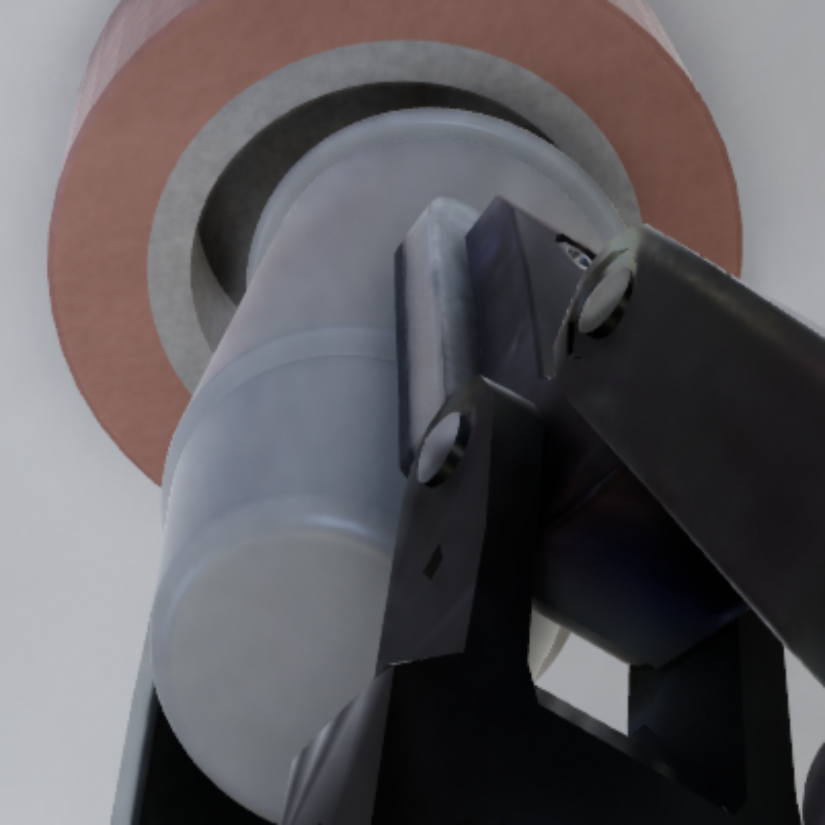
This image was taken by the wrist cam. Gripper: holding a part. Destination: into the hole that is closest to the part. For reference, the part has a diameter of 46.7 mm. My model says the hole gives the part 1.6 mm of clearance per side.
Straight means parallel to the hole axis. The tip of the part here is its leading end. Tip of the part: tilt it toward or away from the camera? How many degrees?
Toward, 10°
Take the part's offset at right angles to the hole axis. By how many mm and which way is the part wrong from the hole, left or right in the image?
5.2 mm right
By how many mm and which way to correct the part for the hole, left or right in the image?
5.2 mm left
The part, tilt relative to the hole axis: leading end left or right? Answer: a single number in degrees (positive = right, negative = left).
+13
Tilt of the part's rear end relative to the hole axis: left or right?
left
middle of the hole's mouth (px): [396, 270]
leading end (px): [445, 295]
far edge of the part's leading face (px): [469, 482]
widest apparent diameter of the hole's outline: 412 px
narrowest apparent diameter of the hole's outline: 365 px
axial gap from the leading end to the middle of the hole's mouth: 7.0 mm
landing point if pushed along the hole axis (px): [439, 263]
